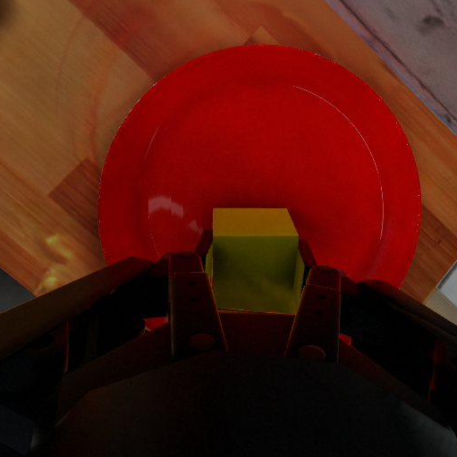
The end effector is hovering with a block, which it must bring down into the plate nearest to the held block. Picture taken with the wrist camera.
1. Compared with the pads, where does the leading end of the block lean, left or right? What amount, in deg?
8° left
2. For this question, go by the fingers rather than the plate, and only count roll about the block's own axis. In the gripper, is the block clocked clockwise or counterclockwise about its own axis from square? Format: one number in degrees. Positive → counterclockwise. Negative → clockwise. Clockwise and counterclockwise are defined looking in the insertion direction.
4
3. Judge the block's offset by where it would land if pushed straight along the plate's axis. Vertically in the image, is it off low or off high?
Low
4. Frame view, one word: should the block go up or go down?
up
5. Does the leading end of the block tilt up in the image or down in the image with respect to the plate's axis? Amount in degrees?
3° up
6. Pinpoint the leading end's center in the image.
[249, 244]
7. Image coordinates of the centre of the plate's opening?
[270, 205]
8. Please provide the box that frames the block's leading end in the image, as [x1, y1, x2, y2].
[211, 207, 286, 281]
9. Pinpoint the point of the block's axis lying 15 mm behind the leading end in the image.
[253, 251]
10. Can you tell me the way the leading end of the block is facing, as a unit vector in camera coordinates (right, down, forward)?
[-0.15, -0.03, 0.99]
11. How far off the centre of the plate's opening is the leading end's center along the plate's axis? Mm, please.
Hard to tell when looking along the axis: about 0 to 18 mm. A side view would settle it.
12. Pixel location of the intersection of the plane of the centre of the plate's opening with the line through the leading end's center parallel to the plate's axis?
[249, 243]
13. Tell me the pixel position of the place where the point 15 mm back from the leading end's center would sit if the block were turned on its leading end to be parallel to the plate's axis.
[252, 250]
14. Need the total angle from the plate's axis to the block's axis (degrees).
3
